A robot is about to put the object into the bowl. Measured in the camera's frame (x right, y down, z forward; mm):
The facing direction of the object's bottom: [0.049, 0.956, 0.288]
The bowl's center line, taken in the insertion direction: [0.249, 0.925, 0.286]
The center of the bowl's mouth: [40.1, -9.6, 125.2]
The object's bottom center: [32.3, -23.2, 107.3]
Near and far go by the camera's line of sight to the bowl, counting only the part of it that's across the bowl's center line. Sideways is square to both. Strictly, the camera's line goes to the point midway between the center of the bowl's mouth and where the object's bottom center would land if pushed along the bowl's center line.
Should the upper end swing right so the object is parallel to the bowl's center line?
no

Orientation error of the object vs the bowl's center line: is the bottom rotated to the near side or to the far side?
near side

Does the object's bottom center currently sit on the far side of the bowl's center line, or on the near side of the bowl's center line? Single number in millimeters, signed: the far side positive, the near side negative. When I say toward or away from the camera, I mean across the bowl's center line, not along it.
-13.4
